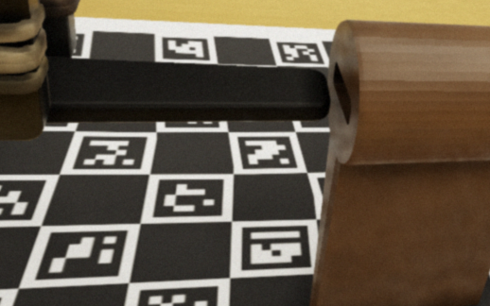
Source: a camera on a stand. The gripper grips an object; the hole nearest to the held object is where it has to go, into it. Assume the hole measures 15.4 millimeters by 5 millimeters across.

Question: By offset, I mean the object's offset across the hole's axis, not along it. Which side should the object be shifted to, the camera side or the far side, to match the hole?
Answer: The camera side, 4.9 mm.
